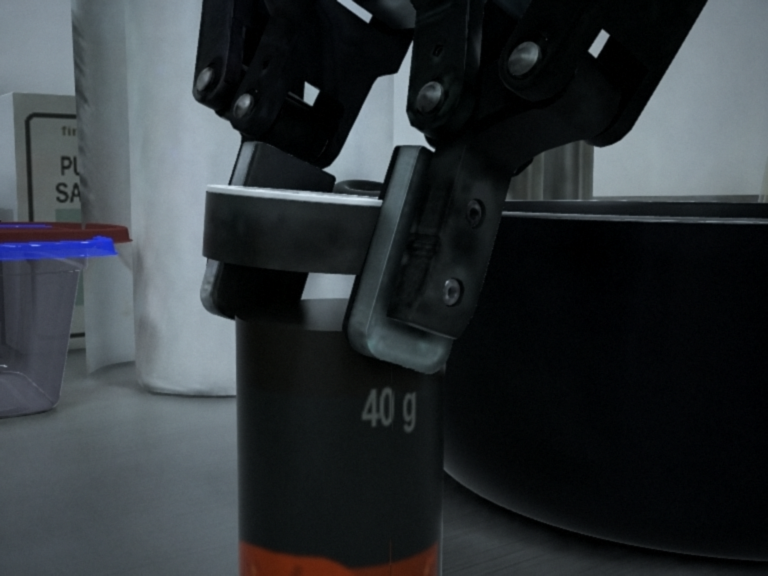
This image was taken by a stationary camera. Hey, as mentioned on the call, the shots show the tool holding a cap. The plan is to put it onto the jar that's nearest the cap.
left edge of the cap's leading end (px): (202, 253)

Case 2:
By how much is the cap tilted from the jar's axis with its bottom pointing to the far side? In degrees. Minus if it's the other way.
0

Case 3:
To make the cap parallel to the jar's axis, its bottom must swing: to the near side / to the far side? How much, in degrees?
0°
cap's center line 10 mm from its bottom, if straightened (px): (310, 209)
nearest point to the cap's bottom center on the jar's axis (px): (341, 261)
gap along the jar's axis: 9.7 mm
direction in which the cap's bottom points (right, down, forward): [-0.08, 0.99, 0.11]
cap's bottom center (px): (310, 261)

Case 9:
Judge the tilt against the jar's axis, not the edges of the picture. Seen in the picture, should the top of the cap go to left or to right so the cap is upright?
left

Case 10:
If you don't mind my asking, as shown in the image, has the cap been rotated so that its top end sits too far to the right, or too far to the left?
Its top end sits 4° too far to the right.

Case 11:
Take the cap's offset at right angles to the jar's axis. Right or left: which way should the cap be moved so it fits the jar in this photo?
right

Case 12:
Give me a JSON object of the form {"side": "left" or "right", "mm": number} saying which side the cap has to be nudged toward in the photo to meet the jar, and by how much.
{"side": "right", "mm": 5.9}
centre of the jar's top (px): (341, 311)
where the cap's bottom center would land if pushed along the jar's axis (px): (310, 312)
